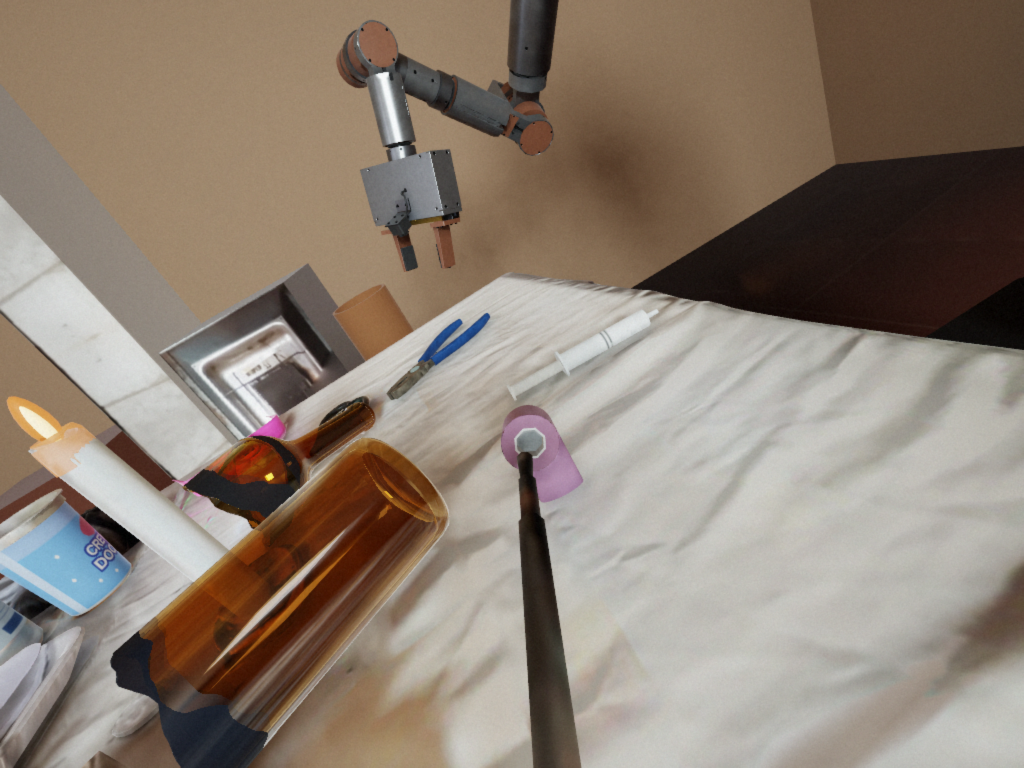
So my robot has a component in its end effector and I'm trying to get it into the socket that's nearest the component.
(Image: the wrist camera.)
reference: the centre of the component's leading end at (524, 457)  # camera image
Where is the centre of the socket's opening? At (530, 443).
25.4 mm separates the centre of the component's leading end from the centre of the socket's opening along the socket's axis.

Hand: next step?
Swing the component's tail end 13° toward the top of the picture, pivoting on its leading end. Move the component 3 mm right. Then push it straight in.
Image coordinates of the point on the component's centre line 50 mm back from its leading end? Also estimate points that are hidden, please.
(532, 530)
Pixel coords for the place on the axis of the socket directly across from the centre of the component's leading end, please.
(532, 456)
